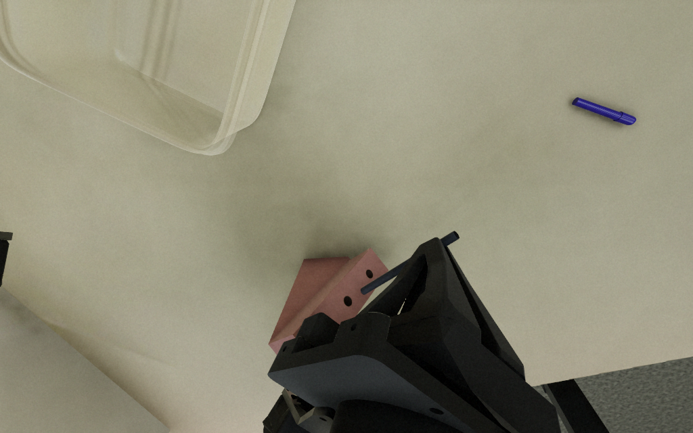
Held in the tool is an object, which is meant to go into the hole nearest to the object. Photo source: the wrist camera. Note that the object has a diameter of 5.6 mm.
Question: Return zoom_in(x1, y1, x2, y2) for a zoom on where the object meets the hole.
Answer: zoom_in(310, 260, 410, 360)
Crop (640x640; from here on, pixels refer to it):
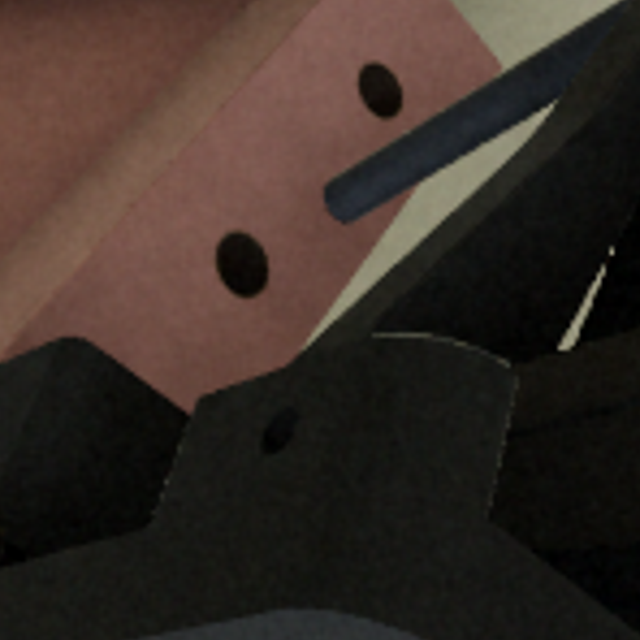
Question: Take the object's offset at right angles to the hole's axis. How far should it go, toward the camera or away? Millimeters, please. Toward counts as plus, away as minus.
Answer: -3.9 mm
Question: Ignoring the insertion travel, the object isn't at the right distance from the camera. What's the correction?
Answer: Move it farther from the camera.
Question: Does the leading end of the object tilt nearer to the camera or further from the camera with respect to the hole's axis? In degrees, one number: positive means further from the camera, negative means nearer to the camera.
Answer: -8
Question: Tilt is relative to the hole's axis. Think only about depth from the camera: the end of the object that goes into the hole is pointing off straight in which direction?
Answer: Toward the camera
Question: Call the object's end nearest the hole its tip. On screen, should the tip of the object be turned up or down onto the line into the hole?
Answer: up
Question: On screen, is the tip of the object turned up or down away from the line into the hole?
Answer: down
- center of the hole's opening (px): (242,264)
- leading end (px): (339,202)
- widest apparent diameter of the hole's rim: 65 px
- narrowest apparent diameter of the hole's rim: 48 px
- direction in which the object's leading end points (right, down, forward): [-0.64, 0.55, 0.53]
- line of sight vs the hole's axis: 40 degrees
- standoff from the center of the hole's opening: 25.3 mm
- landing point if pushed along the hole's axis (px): (214,258)
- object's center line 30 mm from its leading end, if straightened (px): (516,122)
